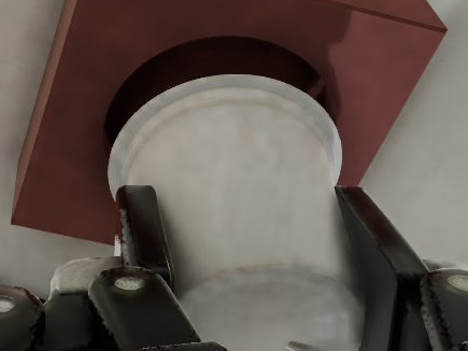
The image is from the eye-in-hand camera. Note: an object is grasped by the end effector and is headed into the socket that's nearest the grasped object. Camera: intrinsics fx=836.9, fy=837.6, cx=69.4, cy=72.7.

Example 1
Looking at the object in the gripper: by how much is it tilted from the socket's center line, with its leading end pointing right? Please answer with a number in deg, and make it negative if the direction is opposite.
0

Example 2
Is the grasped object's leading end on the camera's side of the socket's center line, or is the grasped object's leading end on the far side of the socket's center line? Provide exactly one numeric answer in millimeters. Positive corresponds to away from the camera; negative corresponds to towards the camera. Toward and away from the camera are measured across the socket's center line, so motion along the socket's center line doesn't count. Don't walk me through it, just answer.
4.1

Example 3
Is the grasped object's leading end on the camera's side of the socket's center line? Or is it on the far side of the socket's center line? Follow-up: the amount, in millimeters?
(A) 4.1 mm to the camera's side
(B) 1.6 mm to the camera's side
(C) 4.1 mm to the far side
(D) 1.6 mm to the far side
C

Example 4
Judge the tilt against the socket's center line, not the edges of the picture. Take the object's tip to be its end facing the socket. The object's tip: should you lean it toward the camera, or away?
away
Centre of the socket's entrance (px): (218,136)
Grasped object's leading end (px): (223,166)
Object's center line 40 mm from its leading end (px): (254,310)
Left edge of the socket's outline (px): (106,158)
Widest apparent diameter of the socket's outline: 234 px
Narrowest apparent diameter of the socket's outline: 185 px
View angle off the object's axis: 41°
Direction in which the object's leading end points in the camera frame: [0.01, -0.56, 0.83]
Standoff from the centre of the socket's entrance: 5.6 mm
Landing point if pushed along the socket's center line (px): (219,150)
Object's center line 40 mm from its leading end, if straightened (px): (252,305)
